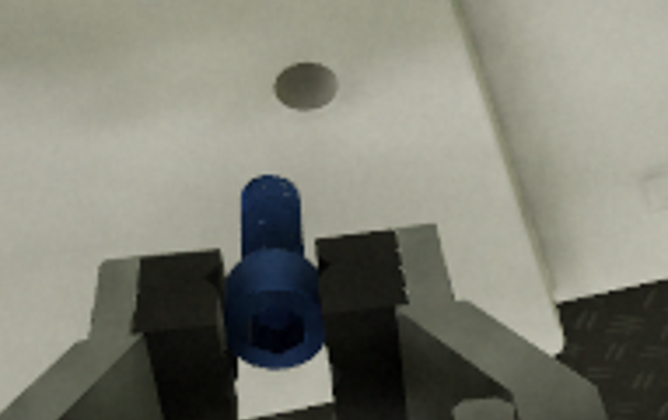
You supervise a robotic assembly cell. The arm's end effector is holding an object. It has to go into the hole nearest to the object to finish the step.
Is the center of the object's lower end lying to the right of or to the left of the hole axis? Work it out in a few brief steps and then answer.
Leading end at (270, 197), hole at (306, 87)
Gap along the axis ≈ 16.5 mm
Pushed straight in, it lands at (267, 115)
Its miss has a component of 40.5 px to the left
Scale that way ≈ 6.95 px/mm
Offset = 40.5 / 6.95 = 5.8 mm
Final answer: left
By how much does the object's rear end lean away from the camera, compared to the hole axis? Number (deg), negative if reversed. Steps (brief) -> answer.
Leading end at (270, 197)
20 mm back along its center line: (274, 288)
If it were straight, that would be at (274, 312)
The difference has a component of 20.9 px nearer to the camera
At about 5.14 px/mm, that's 20.9 / 5.14 = 4.1 mm
Its rear end leans asin(4.1 / 20) = 12° that way, so its leading end points further from the camera
Final answer: -12
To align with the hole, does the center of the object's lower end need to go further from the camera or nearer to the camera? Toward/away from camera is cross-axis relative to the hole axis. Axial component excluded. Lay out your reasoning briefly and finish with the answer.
Leading end at (270, 197), hole at (306, 87)
Gap along the axis ≈ 16.5 mm
Pushed straight in, it lands at (267, 115)
Its miss has a component of 25.4 px further from the camera
Scale that way ≈ 5.15 px/mm
Offset = 25.4 / 5.15 = 4.9 mm
Final answer: nearer
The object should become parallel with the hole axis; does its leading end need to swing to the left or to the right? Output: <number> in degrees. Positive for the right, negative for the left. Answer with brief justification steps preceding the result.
Leading end at (270, 197)
20 mm back along its center line: (274, 288)
If it were straight, that would be at (274, 312)
The difference has a component of 1.5 px to the right
At about 8.04 px/mm, that's 1.5 / 8.04 = 0.2 mm
Its rear end leans asin(0.2 / 20) = 1° that way, so its leading end points to the left
Final answer: 1
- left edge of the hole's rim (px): (274, 89)
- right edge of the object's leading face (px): (300, 195)
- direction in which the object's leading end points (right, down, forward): [0.04, -0.52, 0.85]
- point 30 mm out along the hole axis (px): (317, 244)
